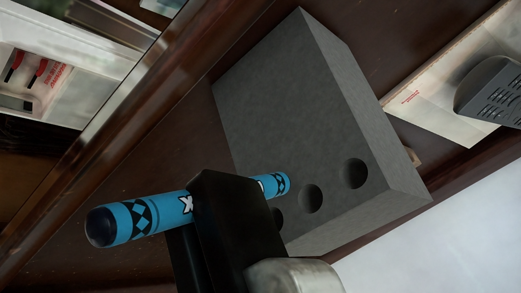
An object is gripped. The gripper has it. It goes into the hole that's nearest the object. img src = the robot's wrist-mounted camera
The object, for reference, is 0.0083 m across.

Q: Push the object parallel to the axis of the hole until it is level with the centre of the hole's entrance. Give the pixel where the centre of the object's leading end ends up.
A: (310, 188)
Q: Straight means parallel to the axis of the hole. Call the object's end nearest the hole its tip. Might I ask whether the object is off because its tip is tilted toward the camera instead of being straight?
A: No
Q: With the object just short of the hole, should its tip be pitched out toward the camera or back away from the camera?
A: Out toward the camera
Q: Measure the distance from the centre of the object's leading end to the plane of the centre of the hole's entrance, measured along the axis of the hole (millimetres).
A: 17.8 mm
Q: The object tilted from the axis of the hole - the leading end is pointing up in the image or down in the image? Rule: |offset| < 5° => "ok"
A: Up
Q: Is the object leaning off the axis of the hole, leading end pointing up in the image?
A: Yes
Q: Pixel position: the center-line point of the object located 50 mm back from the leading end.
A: (189, 205)
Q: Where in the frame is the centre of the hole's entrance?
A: (310, 198)
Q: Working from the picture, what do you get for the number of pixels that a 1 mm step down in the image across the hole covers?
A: 2.6
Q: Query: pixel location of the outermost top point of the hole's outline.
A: (312, 183)
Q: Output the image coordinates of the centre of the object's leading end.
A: (283, 182)
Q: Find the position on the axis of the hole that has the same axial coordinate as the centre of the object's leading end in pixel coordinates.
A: (282, 193)
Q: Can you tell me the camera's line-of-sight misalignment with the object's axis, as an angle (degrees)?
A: 29°
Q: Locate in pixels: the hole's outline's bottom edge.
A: (307, 213)
